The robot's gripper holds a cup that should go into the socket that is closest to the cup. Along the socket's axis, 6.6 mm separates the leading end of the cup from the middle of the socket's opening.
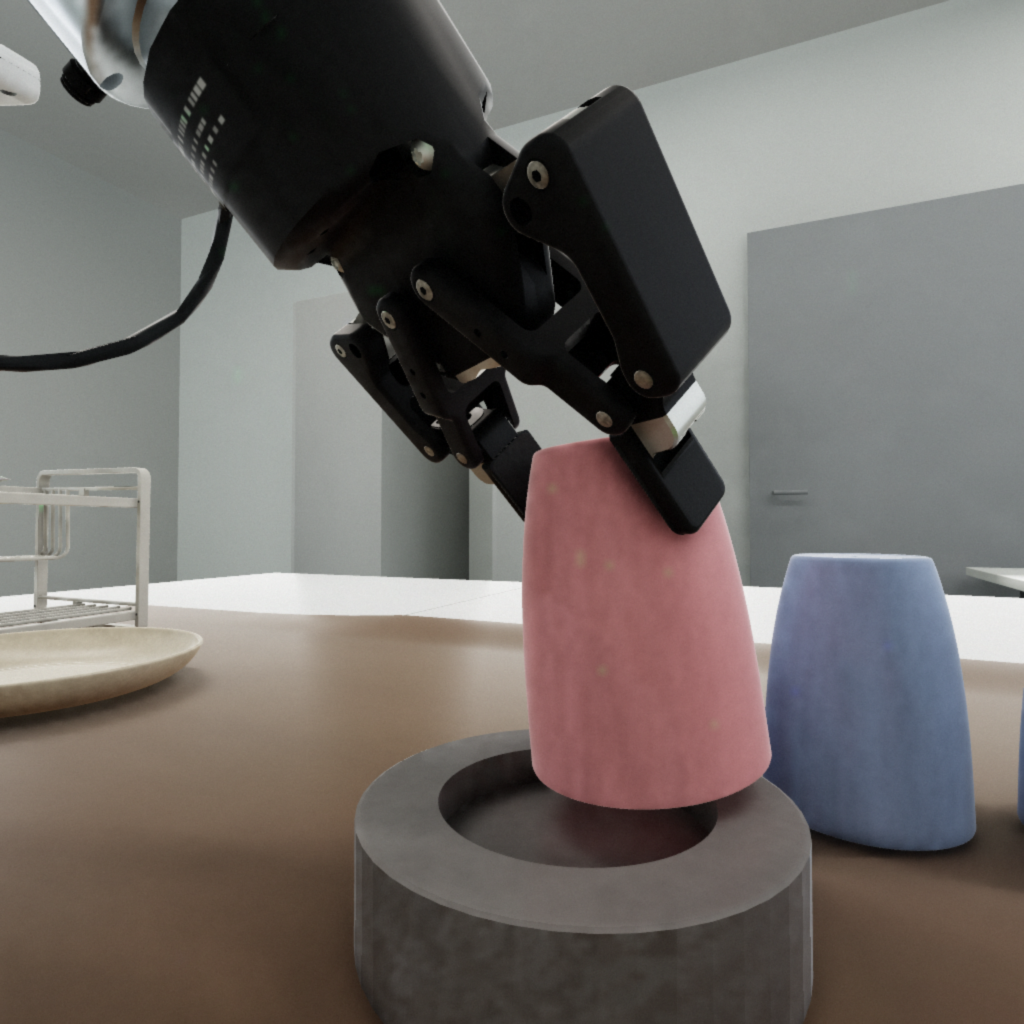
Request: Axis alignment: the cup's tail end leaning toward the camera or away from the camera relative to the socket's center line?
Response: toward
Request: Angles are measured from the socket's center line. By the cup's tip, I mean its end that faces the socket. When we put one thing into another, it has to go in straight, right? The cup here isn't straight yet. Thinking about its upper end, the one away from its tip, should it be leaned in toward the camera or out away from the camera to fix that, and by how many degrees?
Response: Out away from the camera, 4 degrees.
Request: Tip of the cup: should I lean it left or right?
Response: Left.
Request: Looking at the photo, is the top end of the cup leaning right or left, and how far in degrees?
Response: Left, 6°
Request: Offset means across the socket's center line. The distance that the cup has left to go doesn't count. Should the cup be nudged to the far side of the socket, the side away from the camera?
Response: No
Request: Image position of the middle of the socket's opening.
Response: (575, 794)
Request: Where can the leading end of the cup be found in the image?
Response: (647, 752)
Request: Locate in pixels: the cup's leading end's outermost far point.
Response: (641, 711)
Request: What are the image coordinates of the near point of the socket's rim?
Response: (565, 866)
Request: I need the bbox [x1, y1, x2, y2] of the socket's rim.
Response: [439, 747, 717, 867]
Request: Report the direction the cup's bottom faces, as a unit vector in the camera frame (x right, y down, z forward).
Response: [0.12, 0.99, 0.02]
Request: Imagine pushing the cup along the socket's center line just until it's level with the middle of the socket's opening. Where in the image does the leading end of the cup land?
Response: (647, 772)
